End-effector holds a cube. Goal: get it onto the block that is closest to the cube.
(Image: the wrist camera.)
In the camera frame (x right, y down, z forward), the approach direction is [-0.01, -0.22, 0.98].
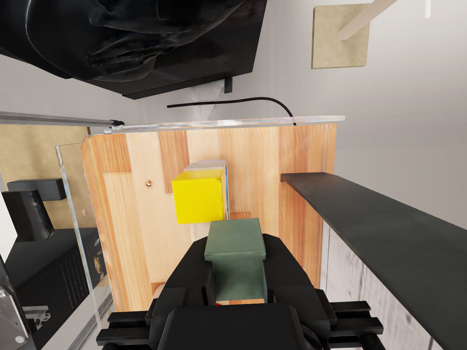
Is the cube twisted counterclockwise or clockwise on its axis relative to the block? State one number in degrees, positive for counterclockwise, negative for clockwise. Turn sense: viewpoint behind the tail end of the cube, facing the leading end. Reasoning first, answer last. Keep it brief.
Across its leading end, its midline runs from (213, 241) to (259, 238)
Matched to the block, that would run from (213, 240) to (259, 239)
So it's rolled about 2° counterclockwise
=> 2
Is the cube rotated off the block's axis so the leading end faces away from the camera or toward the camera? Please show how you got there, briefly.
If it were straight, the cube would be seen about 31° from end-on
It's seen about 37° from end-on
Its tail end leans 37 - 31 = 6° away from the camera, so its leading end points toward the camera
=> Toward
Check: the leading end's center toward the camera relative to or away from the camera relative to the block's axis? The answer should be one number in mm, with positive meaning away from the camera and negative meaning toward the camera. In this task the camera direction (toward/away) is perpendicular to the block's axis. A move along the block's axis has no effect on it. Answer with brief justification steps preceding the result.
Leading end at (236, 239), block at (208, 225)
Gap along the axis ≈ 31.9 mm
Pushed straight on, it lands at (235, 217)
Its miss has a component of 10.2 px toward the camera
Scale that way ≈ 1.19 px/mm
Offset = 10.2 / 1.19 = 8.6 mm
=> -8.6
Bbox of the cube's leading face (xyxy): [210, 216, 260, 260]
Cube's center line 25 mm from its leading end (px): (237, 272)
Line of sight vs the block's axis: 28°
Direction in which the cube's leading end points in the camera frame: [0.00, -0.33, 0.94]
